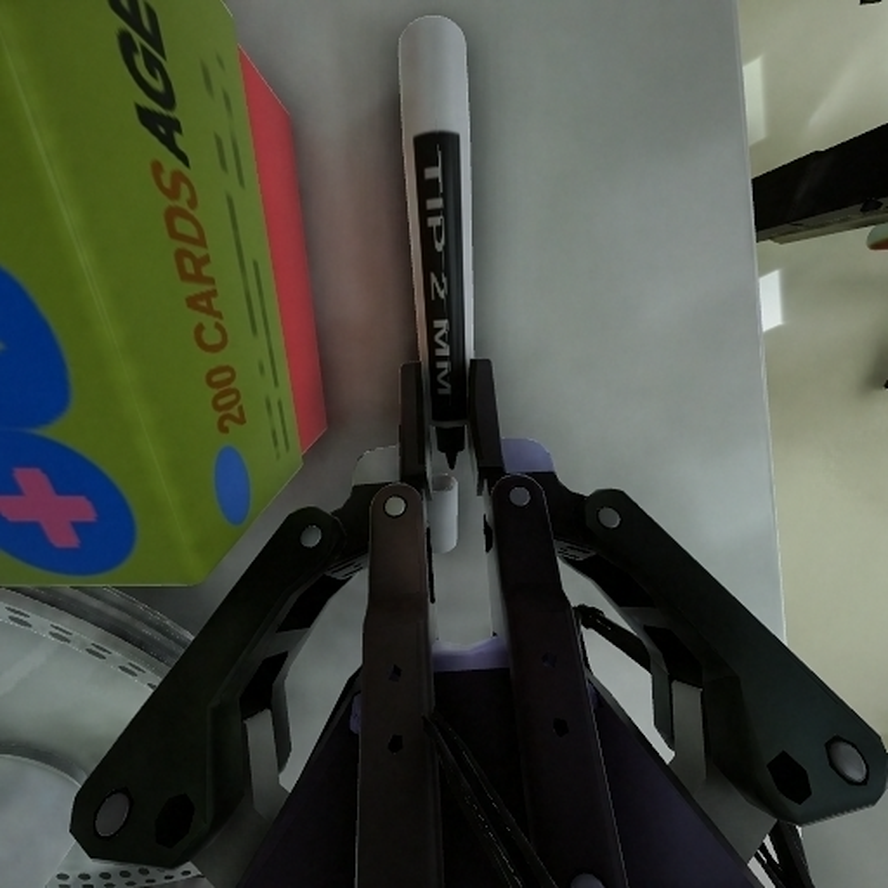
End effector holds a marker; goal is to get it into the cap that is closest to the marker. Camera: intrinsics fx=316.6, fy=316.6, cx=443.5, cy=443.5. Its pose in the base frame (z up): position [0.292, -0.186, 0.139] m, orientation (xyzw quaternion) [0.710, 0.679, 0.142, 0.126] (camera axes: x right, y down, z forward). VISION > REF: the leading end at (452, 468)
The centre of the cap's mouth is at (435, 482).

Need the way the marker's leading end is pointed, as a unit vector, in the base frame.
[1.00, 0.01, 0.00]
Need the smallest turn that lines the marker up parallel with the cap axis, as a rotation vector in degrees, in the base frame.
[0, 0, -1]
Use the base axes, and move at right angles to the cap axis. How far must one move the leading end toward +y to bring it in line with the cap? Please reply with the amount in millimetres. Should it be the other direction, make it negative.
-6
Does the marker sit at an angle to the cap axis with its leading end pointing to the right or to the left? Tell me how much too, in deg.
1° right
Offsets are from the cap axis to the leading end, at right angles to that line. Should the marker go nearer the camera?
No
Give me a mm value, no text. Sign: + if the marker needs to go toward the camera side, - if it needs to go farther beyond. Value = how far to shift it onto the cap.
-2
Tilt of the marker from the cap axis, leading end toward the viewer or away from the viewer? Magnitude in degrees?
0°
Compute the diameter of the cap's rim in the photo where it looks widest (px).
32
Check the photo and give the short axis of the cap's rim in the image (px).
16
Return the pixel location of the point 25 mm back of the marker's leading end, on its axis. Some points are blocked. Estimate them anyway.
(448, 400)
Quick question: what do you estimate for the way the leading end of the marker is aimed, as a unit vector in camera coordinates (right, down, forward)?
[0.05, 0.93, 0.37]
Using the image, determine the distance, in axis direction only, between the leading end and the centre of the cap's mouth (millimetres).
7
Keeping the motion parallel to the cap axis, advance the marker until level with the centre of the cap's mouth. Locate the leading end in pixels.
(452, 484)
